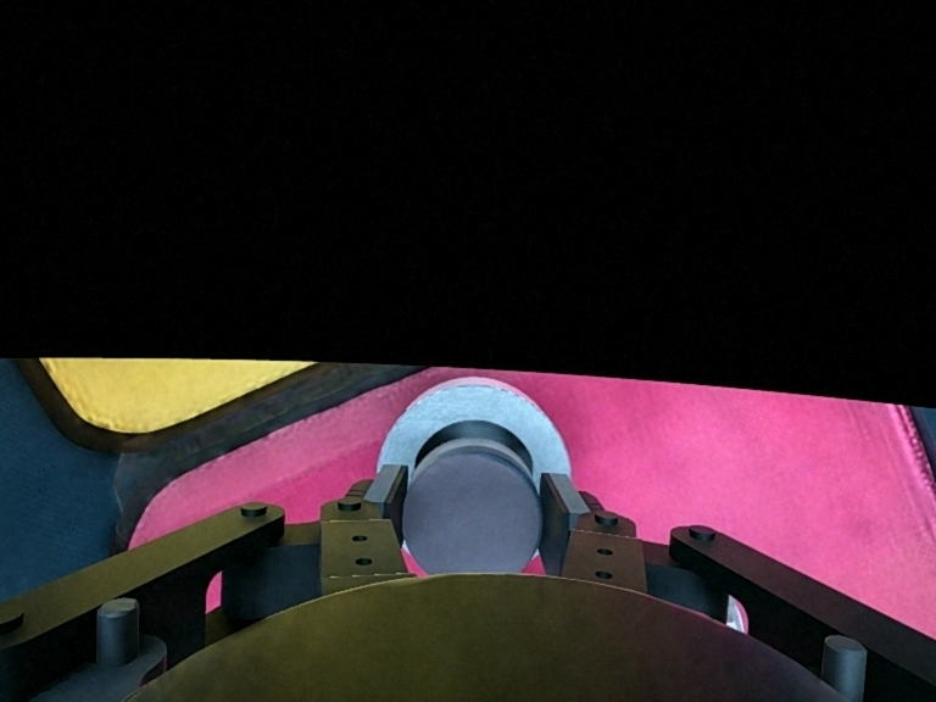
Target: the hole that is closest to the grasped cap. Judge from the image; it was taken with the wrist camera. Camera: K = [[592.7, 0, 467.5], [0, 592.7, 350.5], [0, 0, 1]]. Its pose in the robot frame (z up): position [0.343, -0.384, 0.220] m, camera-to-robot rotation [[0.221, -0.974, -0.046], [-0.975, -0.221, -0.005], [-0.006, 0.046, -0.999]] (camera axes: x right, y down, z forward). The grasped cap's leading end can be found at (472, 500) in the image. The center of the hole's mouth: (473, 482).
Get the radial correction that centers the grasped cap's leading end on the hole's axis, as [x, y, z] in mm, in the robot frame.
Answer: [2.7, 0.0, 0.0]
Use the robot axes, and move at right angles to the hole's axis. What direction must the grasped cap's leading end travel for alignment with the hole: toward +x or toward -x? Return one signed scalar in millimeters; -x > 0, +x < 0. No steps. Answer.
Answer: -3
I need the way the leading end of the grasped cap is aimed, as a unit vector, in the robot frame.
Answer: [0.00, 0.00, -1.00]
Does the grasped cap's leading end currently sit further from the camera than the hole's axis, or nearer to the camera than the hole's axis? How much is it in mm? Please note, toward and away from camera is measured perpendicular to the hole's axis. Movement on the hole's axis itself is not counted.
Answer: 3 mm further
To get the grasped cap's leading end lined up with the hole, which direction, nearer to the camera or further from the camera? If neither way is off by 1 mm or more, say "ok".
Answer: Nearer
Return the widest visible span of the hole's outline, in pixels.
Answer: 126
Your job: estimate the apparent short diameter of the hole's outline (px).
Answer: 124
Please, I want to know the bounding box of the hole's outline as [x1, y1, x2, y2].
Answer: [410, 419, 536, 544]
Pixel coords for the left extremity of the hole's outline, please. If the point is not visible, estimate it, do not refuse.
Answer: (410, 483)
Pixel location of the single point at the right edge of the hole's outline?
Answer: (536, 481)
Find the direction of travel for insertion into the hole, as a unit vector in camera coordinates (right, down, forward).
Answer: [0.01, -0.05, 1.00]
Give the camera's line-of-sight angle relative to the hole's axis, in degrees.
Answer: 15
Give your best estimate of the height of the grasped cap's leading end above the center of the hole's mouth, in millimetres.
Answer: 11
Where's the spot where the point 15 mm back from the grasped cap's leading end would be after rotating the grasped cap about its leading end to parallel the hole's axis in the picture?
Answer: (472, 517)
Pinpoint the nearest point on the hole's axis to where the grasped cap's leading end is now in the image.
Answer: (474, 492)
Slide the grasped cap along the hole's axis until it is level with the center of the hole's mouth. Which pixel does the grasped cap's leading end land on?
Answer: (472, 490)
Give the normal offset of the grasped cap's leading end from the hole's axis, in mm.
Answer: 3
